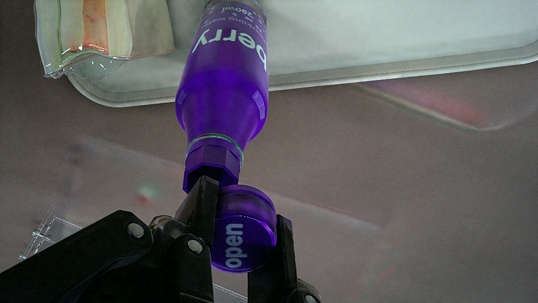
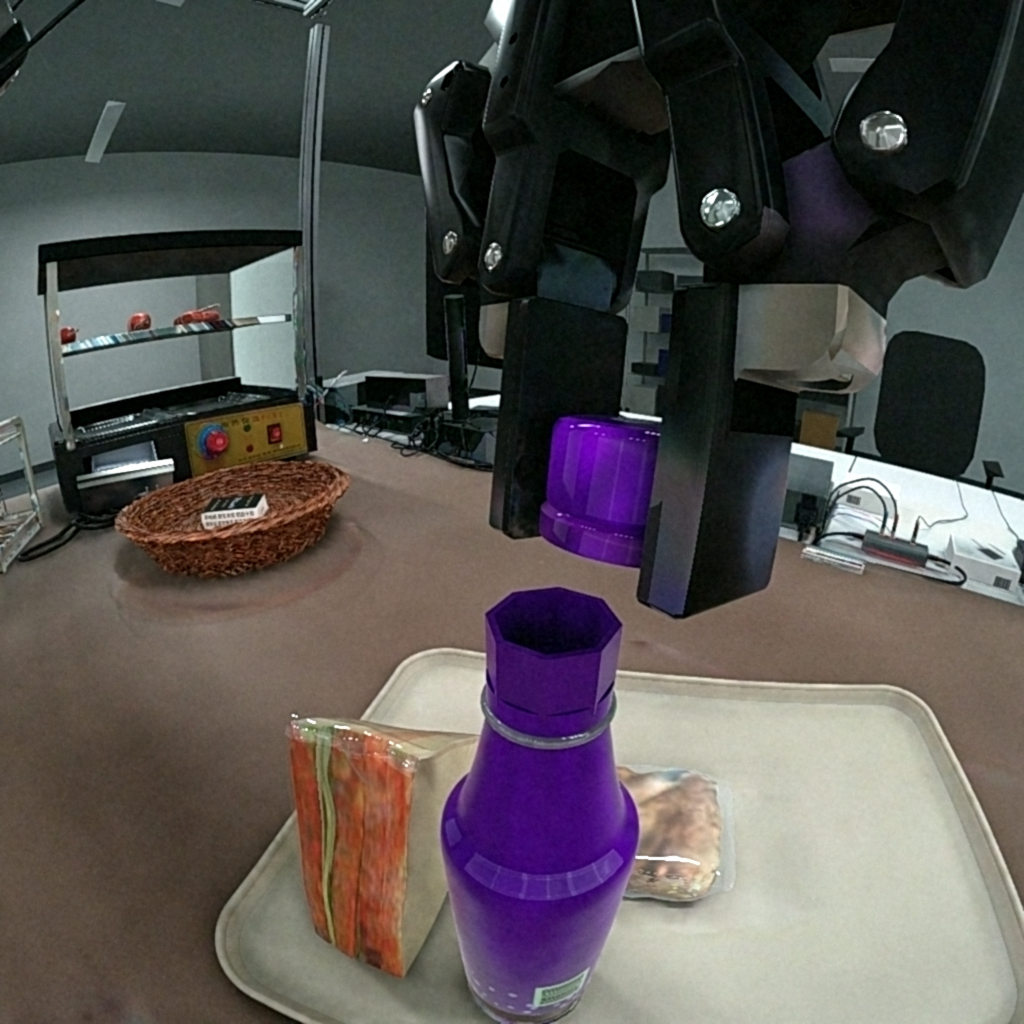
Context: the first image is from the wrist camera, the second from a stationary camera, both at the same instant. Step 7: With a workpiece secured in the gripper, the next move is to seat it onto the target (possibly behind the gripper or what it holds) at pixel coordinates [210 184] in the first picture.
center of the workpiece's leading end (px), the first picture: [238, 216]
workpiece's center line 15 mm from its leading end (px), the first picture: [237, 241]
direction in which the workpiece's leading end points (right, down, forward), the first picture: [-0.04, -0.46, 0.89]
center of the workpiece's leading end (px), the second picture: [633, 539]
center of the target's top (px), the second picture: [553, 619]
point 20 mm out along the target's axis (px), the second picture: [558, 512]
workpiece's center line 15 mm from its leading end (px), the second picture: [647, 441]
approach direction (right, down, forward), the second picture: [0.00, 0.94, 0.35]
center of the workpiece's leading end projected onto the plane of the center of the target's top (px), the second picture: [622, 636]
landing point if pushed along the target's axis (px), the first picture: [240, 186]
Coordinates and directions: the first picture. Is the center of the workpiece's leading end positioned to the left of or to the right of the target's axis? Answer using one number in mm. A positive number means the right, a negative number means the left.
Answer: 12.5
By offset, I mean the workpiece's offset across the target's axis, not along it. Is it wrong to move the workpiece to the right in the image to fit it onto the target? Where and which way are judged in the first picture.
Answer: Yes
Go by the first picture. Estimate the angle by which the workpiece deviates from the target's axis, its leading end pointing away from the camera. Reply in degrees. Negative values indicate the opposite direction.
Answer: 9
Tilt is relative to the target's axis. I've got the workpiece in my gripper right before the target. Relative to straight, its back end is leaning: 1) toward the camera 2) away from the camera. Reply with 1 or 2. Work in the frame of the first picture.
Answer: 1
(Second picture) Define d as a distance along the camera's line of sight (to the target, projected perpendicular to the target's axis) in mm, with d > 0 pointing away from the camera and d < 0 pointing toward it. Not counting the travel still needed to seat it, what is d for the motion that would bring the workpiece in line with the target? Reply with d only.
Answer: 3.5
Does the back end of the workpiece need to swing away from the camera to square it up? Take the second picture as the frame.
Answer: No
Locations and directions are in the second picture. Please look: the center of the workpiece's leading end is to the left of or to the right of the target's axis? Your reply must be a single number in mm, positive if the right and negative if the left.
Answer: 12.0
